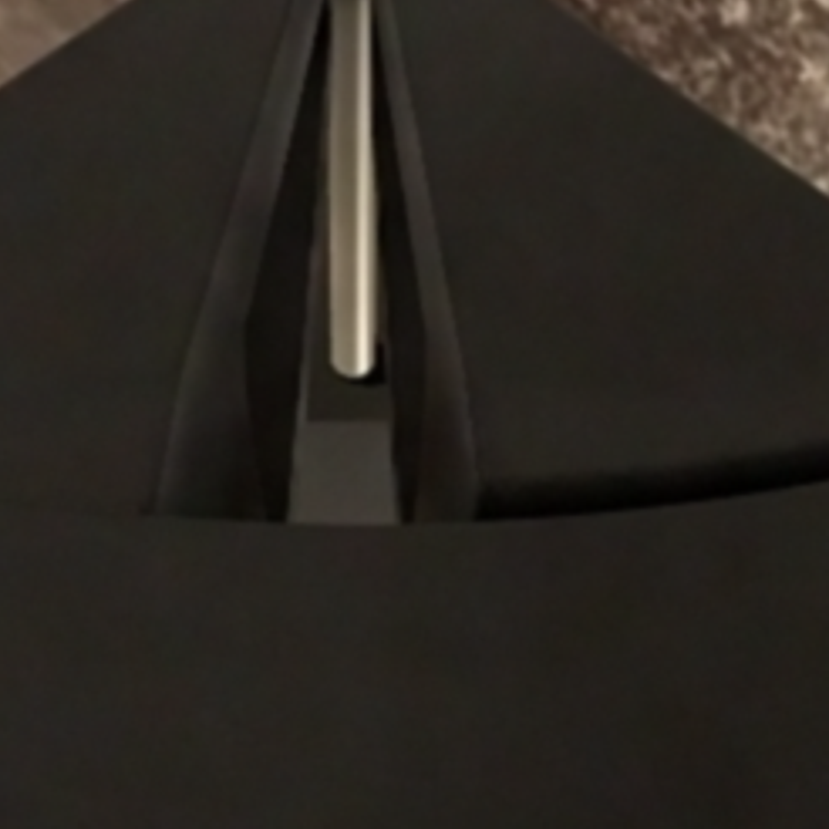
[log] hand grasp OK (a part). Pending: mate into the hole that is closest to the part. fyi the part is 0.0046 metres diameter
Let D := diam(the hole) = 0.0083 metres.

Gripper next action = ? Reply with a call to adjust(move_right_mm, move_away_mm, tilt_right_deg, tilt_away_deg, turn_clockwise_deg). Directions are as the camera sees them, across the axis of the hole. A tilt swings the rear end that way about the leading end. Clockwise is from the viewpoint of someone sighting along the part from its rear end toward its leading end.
adjust(1.9, 6.7, -1, 1, 0)
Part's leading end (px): [353, 366]
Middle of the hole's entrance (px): [370, 363]
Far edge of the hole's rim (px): [370, 341]
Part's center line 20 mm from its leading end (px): [352, 233]
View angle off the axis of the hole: 47°
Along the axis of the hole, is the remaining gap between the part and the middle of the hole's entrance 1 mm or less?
No
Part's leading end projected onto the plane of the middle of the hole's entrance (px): [354, 402]
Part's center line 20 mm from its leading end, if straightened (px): [349, 232]
